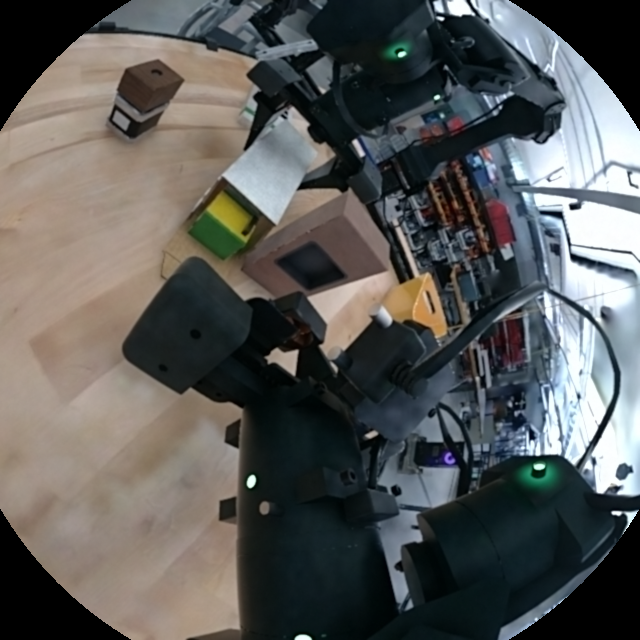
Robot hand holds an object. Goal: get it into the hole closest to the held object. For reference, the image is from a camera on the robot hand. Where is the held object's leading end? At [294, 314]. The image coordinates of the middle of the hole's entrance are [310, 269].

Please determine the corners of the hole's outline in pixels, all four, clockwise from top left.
[275, 261], [313, 242], [346, 277], [308, 290]
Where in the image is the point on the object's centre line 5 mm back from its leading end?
[292, 319]
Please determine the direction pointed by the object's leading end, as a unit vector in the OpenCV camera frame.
[0.16, -0.73, 0.67]
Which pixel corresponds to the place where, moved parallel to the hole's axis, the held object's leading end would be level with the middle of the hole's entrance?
[304, 278]
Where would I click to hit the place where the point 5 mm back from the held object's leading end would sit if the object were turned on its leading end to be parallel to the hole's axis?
[292, 320]
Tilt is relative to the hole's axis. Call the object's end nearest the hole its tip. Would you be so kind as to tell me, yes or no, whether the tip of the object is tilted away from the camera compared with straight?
Yes
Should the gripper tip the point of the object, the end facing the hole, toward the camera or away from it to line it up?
Toward the camera
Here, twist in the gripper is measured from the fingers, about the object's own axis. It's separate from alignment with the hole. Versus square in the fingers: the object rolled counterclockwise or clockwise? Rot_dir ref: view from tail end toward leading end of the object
Clockwise
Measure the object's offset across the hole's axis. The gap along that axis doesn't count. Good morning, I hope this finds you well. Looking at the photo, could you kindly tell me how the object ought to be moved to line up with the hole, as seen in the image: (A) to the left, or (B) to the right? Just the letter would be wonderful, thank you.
B
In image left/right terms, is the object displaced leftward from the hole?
Yes
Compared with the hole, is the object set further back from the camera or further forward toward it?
Further back
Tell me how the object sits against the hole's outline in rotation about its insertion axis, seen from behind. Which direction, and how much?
Clockwise, 7.0 degrees
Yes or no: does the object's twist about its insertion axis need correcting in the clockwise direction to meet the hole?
No
